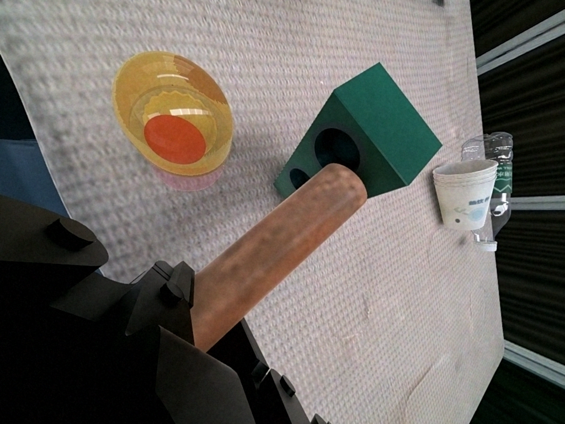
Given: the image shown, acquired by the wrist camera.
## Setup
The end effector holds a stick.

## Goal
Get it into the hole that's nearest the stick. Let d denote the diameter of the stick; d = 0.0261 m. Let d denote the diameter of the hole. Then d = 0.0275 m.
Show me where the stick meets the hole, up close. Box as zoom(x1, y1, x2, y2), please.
zoom(170, 50, 480, 360)
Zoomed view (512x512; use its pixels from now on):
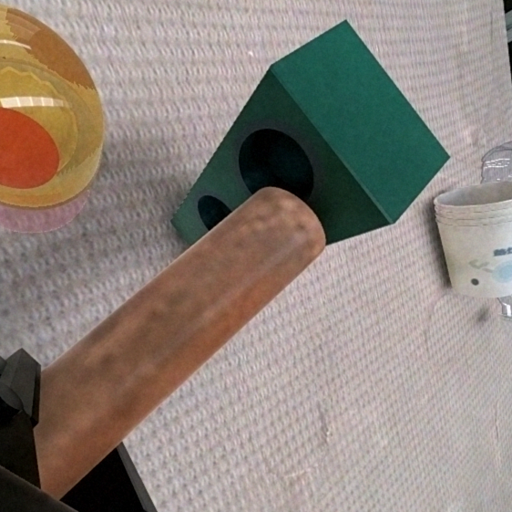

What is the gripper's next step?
Tilt the stick's rear end 9° to the near side, pivoting on its leading end. Shift the stick 15 mm toward the top of the picture and 1 mm to the far side. Then guide it straight in.
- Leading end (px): (287, 223)
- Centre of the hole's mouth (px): (272, 173)
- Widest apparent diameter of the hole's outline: 88 px
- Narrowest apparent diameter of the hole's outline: 68 px
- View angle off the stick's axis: 59°
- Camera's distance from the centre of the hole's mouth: 9.5 cm
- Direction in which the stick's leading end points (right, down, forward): [0.75, -0.64, 0.16]
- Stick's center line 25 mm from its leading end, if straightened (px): (231, 275)
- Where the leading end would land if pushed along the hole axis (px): (305, 206)
